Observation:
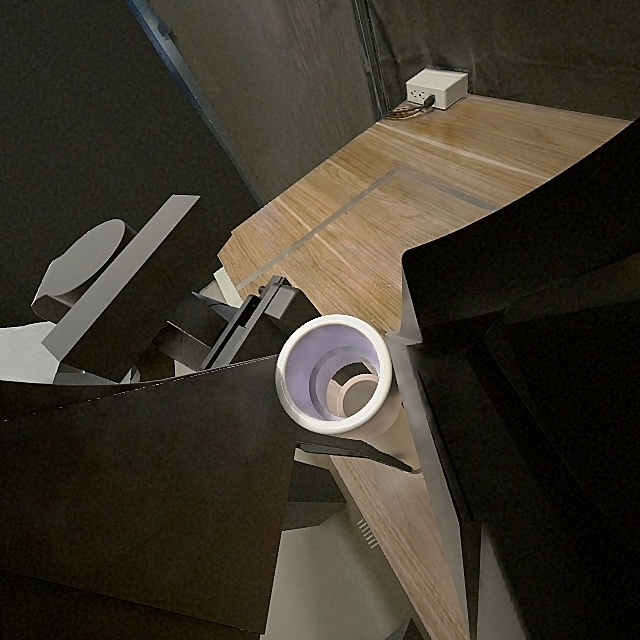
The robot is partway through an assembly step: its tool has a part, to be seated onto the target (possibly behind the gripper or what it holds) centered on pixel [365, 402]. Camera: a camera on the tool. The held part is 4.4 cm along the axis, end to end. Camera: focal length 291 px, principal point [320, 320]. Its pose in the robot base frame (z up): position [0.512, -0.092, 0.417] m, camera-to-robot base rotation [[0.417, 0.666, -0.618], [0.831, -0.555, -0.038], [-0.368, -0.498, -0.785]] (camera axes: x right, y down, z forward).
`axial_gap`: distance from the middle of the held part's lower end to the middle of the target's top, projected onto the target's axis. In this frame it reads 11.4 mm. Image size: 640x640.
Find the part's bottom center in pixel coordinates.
[359, 395]

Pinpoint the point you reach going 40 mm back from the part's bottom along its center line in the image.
[333, 372]

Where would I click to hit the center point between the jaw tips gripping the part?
[340, 353]

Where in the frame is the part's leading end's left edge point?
[319, 399]

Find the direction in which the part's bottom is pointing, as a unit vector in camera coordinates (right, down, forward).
[0.30, 0.39, 0.87]

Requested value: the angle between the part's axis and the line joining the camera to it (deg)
14 degrees

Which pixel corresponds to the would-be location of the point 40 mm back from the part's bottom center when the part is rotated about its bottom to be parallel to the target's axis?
[323, 355]

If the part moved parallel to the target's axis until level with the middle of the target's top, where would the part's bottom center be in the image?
[365, 403]

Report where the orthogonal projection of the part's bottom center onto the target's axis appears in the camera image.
[358, 394]

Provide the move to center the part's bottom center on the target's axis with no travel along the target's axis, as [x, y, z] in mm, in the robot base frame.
[-0.3, -0.1, 0.0]

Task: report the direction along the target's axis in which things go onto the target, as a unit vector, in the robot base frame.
[0.00, 0.00, -1.00]

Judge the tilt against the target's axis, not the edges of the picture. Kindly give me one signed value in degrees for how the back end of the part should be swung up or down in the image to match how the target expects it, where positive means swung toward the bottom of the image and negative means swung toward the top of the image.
-8°

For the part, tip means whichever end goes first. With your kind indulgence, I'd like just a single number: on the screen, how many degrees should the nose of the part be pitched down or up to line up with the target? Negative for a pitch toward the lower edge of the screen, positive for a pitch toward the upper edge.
-8°

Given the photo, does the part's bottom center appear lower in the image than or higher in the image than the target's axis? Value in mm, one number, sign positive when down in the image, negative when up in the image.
0.2

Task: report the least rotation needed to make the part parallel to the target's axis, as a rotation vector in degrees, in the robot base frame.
[0, -9, 0]

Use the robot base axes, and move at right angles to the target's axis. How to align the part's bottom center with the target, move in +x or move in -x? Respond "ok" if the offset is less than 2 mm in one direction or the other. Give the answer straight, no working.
ok

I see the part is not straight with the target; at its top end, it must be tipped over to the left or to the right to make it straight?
It must be tipped to the left.

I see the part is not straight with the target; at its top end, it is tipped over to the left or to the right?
It is tipped to the right.

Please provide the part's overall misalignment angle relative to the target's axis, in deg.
9 degrees
